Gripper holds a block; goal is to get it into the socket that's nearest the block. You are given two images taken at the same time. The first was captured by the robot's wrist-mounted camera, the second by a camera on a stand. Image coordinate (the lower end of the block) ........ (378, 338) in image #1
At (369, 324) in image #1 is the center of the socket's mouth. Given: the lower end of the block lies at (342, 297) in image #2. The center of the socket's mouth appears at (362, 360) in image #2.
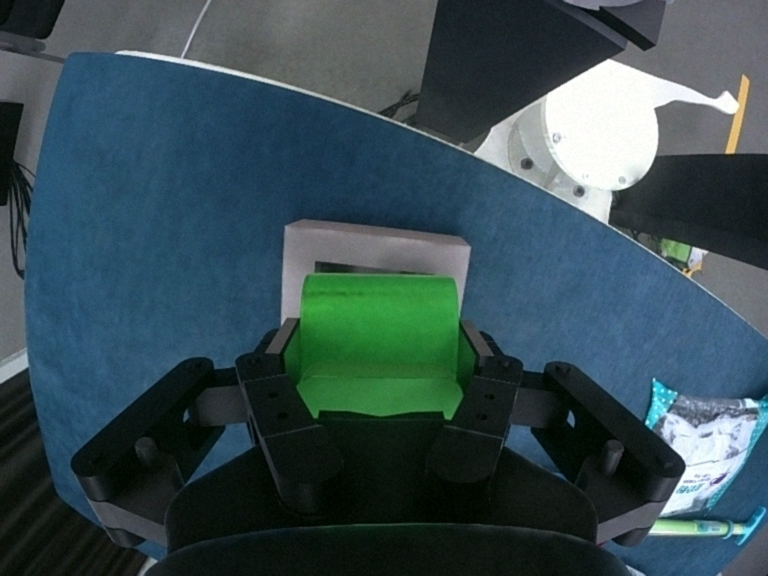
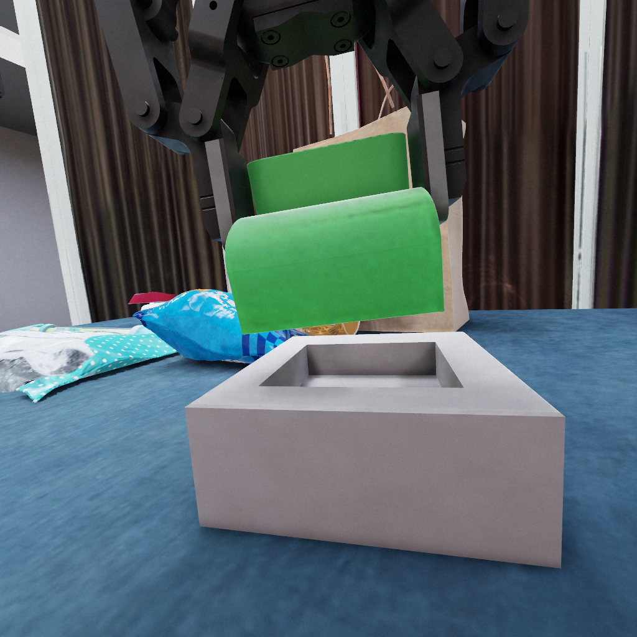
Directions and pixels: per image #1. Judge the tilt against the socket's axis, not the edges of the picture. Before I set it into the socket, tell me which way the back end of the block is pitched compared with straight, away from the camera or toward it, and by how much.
Toward the camera by 11°

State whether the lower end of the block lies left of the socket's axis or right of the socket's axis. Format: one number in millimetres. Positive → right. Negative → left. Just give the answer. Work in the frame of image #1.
5.9

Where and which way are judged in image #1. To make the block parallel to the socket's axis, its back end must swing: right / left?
left

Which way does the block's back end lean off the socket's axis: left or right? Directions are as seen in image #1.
right

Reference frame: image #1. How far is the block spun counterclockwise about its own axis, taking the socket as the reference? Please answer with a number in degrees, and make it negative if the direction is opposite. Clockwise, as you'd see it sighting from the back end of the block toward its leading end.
5

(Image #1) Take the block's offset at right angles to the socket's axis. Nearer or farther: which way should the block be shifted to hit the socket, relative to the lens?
Farther

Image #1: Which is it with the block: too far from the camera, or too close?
Too close to the camera, 4.5 mm.
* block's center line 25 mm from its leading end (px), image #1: (378, 351)
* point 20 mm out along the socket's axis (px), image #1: (366, 339)
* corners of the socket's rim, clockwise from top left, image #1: (315, 260), (436, 274), (419, 382), (309, 368)
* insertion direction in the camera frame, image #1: [0.05, -0.27, 0.96]
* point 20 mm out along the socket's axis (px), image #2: (359, 312)
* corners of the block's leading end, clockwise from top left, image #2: (282, 289), (410, 272), (445, 311), (241, 335)
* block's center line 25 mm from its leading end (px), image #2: (333, 233)
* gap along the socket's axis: 26.4 mm
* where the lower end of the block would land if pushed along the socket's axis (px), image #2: (346, 362)
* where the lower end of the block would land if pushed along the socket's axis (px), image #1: (381, 319)

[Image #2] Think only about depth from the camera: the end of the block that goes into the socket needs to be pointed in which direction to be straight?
Toward the camera

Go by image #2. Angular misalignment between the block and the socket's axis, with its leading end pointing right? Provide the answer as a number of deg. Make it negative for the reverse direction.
4

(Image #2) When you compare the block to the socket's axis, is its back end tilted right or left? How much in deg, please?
4 degrees left
